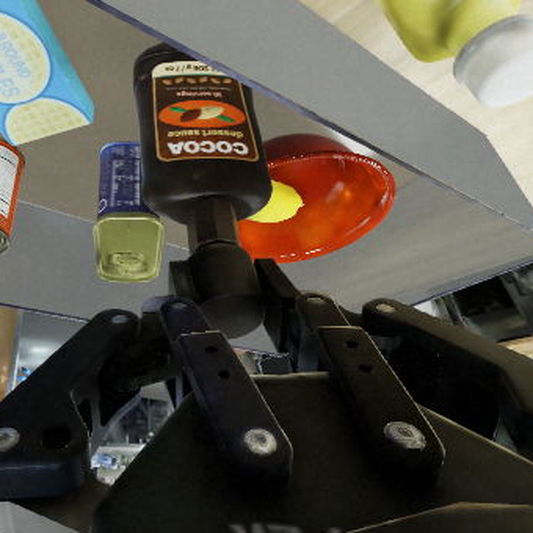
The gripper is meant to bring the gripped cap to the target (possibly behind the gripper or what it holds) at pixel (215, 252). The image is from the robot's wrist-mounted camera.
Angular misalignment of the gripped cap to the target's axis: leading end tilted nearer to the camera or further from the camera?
further
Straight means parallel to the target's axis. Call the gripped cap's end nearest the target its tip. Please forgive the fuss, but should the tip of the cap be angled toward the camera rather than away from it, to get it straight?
Yes
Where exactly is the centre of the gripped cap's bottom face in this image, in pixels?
(217, 268)
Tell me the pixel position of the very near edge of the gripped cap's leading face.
(213, 243)
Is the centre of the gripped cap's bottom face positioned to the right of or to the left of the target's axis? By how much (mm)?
0.2 mm left
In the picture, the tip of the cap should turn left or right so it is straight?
right
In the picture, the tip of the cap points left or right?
left
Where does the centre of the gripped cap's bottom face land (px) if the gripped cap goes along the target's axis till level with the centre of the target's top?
(212, 233)
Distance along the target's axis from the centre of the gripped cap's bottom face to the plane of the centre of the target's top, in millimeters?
17.9 mm
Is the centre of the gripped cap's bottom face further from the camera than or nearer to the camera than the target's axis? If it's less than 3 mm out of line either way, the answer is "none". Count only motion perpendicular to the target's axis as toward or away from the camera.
nearer
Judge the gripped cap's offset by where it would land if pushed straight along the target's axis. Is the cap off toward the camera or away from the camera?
toward the camera
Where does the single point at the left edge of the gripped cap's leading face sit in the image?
(181, 274)
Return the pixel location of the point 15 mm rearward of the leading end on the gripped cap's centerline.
(223, 296)
